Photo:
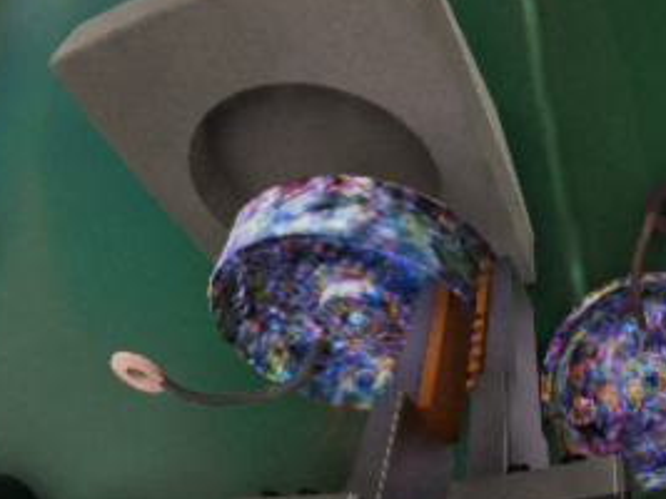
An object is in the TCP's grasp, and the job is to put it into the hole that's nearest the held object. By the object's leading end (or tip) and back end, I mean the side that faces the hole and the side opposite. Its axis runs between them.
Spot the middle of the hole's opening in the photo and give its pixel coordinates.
(311, 188)
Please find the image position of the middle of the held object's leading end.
(364, 278)
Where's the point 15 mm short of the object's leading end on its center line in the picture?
(353, 323)
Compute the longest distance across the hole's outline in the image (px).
258
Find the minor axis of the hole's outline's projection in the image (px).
178
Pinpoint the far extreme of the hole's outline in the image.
(300, 263)
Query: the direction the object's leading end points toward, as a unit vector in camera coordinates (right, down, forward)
[0.15, -0.62, 0.77]
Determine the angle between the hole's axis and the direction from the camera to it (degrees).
47
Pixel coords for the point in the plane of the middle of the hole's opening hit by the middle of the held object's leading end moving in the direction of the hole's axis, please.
(378, 188)
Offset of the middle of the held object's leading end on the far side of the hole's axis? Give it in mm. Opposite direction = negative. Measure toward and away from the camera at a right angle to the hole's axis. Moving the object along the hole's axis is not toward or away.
-6.3
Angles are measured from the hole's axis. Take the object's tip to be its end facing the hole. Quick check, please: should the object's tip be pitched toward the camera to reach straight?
Yes
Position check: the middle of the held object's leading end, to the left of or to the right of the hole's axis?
Right
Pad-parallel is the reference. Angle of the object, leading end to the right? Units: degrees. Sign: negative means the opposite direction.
3
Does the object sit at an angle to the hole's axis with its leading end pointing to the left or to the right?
Right
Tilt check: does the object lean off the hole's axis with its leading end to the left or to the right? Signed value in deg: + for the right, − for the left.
5
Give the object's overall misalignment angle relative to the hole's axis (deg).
6
